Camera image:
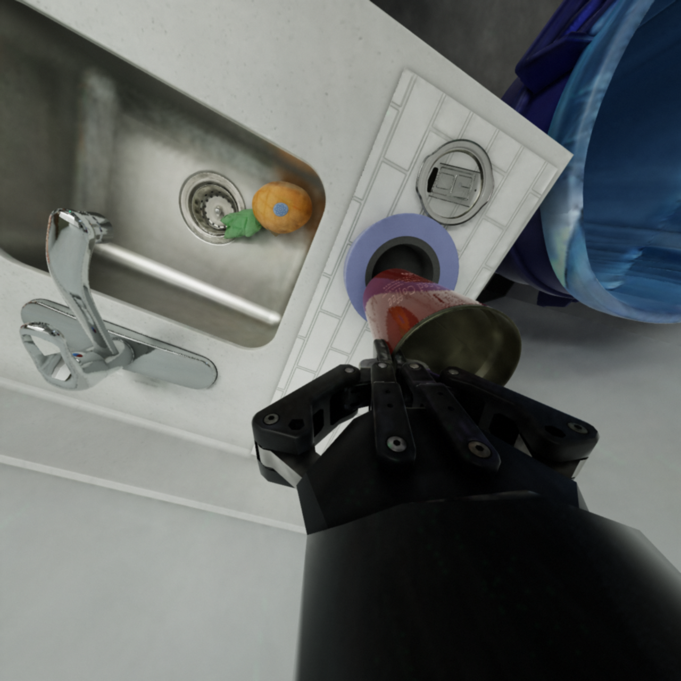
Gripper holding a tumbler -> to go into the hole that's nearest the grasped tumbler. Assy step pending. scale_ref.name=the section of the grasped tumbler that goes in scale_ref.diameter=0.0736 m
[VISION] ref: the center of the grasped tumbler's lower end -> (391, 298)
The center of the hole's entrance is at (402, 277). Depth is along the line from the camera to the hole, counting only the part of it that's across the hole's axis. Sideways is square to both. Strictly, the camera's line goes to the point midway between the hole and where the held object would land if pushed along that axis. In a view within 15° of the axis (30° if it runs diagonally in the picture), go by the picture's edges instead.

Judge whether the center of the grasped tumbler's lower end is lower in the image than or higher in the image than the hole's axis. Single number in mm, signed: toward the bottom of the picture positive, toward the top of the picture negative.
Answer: +27

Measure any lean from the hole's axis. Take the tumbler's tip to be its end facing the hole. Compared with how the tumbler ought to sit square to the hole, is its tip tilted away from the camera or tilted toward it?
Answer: Toward it

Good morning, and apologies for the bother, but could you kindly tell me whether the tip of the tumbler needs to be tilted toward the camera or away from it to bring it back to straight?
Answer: Away

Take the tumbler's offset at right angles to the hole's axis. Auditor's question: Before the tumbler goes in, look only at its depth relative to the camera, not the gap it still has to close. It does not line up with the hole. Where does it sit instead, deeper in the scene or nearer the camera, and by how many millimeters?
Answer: Nearer the camera, 2 mm

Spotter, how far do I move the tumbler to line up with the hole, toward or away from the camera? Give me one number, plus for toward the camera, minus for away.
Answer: -2 mm
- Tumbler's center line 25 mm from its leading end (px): (398, 306)
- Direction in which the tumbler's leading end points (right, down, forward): [-0.10, -0.48, 0.87]
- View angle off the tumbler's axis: 25.7°

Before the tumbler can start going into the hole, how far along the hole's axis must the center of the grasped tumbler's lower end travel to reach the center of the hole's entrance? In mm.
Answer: Can't tell exactly from this far: roughly 11 to 42 mm. A closer look would help.
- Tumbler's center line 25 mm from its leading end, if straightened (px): (397, 303)
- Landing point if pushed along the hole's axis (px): (388, 295)
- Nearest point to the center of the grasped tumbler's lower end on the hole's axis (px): (406, 279)
